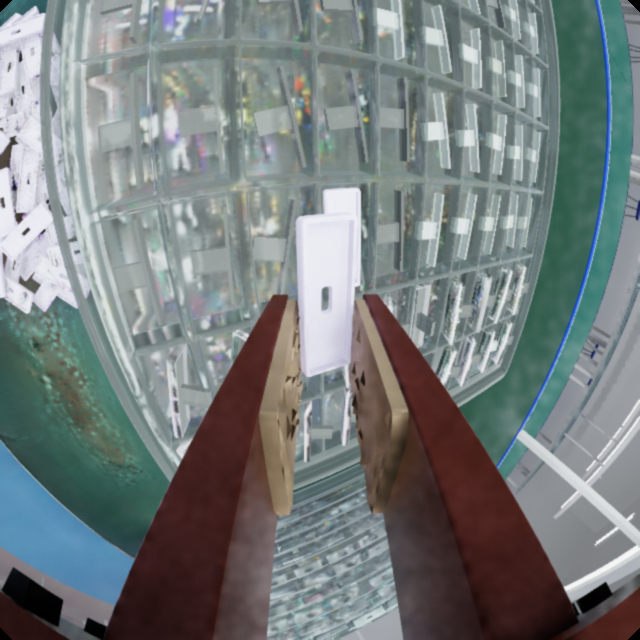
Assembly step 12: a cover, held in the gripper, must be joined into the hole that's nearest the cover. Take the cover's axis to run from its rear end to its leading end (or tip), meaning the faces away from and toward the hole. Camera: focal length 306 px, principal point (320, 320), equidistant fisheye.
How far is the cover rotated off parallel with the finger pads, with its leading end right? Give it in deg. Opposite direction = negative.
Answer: -26
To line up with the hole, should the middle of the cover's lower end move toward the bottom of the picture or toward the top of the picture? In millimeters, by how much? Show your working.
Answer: Leading end at (323, 297), hole at (286, 252)
Gap along the axis ≈ 33.6 mm
Pushed straight in, it lands at (272, 255)
Its miss has a component of 1.0 px toward the bottom of the picture
Scale that way ≈ 3.08 px/mm
Offset = 1.0 / 3.08 = 0.3 mm
Answer: up, 0.3 mm
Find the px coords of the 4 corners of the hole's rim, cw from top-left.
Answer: (247, 190), (315, 184), (318, 303), (260, 318)
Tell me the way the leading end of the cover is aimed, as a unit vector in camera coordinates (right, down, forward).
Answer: [-0.45, -0.44, 0.78]
